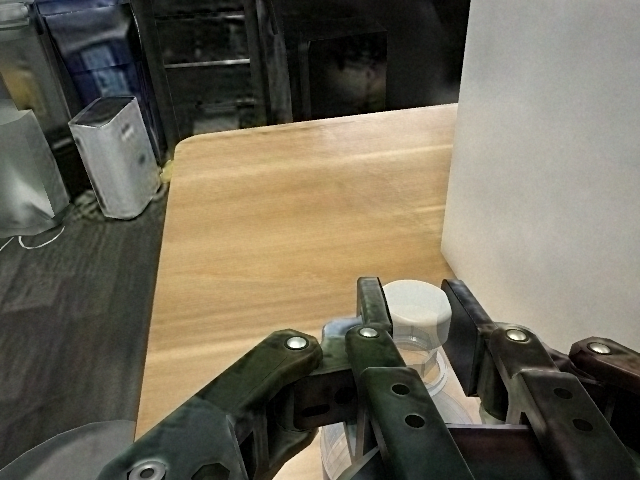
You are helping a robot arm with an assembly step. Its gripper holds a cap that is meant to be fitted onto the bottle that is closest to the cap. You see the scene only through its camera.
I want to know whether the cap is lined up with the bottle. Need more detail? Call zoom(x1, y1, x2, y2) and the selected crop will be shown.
zoom(340, 270, 470, 400)
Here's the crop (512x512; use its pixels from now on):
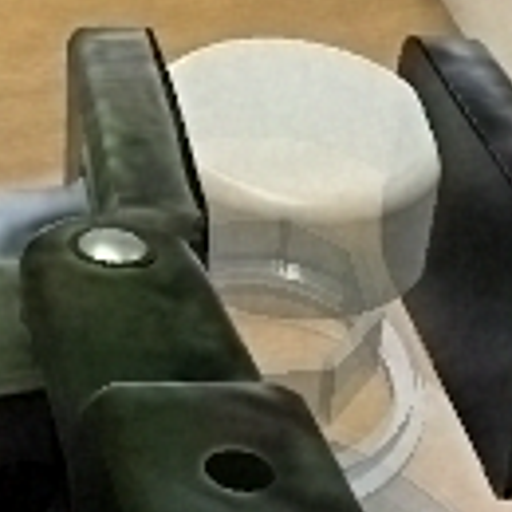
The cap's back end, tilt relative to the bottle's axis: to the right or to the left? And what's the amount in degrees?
2° right
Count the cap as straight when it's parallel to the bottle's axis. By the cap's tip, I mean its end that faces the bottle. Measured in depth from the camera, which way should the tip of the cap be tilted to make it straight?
Away from the camera
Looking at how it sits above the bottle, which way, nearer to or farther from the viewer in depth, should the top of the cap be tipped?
Toward the viewer
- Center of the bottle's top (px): (267, 287)
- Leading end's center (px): (278, 221)
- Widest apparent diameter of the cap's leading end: 303 px
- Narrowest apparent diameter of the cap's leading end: 179 px
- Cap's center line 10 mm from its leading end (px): (291, 125)
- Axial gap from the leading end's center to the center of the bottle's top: 8.0 mm
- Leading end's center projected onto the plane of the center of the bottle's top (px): (273, 285)
